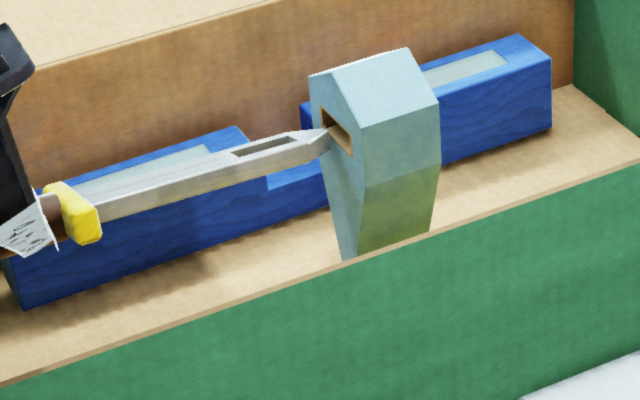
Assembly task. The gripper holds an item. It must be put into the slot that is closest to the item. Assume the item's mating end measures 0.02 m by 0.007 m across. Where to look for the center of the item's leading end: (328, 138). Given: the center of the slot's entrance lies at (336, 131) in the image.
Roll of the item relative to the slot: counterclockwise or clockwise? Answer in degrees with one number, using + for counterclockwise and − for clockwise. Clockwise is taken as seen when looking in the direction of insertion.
17.0
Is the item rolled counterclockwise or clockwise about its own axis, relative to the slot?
counterclockwise
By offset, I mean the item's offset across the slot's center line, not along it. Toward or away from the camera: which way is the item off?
Away from the camera
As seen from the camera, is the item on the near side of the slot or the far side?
far
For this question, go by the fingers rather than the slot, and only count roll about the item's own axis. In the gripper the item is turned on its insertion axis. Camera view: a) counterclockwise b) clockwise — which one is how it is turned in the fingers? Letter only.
a
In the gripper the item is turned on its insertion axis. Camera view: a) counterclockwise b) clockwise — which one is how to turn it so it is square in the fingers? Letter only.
b
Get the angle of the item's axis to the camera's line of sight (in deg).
69.6
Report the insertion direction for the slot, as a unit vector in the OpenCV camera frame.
[0.90, -0.31, 0.32]
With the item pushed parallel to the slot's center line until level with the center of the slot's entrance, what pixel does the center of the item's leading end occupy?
(330, 137)
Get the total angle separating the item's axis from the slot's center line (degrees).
2.0
